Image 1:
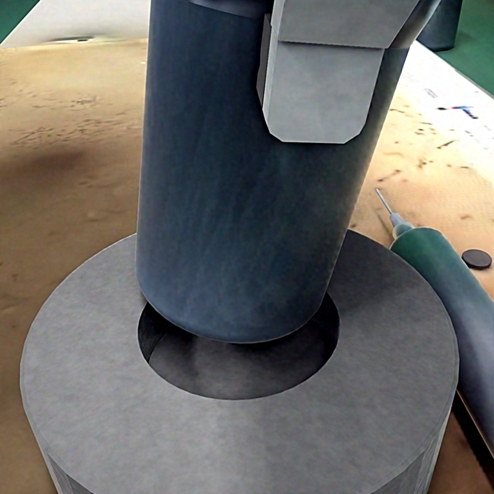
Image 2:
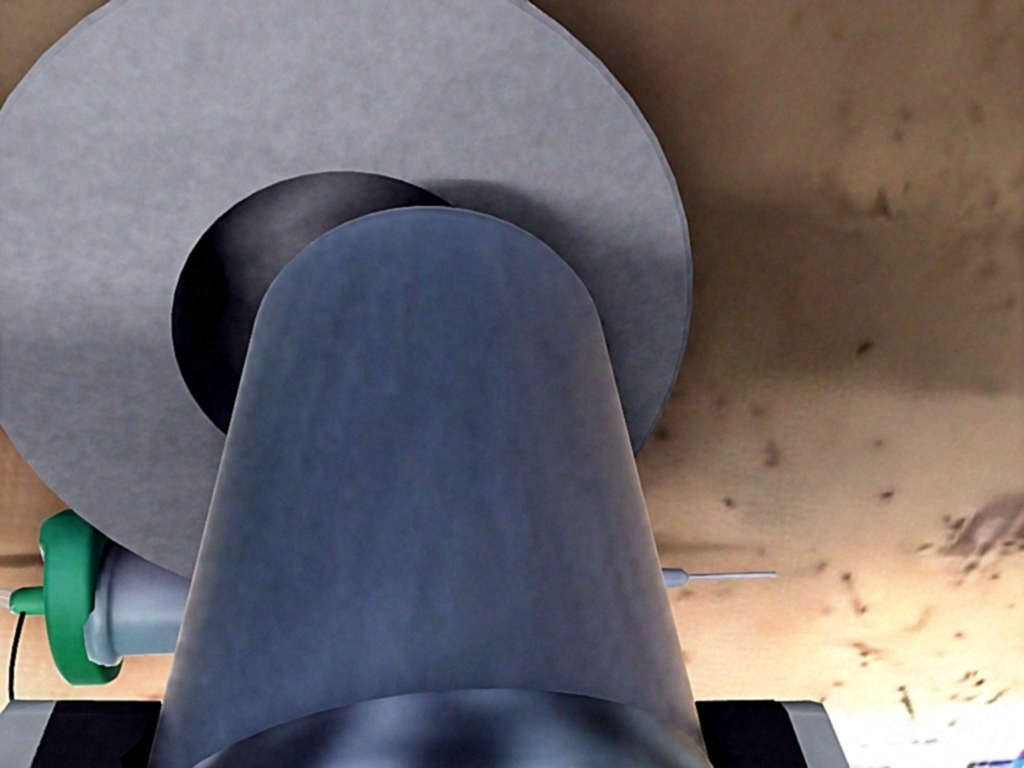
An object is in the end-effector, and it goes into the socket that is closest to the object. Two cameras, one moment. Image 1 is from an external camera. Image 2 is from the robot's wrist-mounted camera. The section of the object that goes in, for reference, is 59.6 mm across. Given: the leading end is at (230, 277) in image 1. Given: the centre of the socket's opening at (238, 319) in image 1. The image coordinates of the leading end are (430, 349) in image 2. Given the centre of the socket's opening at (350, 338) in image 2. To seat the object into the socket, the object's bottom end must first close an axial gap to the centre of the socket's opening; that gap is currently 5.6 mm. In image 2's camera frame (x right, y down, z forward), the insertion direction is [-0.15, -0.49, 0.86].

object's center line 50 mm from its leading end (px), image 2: (432, 581)

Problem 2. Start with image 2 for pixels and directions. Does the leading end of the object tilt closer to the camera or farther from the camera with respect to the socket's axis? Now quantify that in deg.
closer, 10.8°
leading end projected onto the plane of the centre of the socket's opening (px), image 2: (428, 334)
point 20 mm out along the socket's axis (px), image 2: (350, 394)
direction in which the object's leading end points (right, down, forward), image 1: [-0.17, 0.78, 0.60]

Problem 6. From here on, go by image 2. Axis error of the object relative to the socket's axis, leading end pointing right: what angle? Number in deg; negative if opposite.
+4.6

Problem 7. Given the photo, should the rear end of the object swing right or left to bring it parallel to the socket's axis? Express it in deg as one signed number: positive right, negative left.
+4.6
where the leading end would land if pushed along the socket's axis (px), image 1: (230, 290)
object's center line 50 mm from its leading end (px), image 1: (258, 134)
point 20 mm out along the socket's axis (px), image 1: (235, 266)

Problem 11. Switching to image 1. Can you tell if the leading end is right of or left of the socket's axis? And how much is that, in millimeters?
left, 2 mm

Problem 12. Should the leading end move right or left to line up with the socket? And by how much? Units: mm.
right, 2 mm

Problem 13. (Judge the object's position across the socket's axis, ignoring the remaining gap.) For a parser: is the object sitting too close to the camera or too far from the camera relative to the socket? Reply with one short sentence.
It is too far from the camera.

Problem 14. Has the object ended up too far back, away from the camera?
Yes
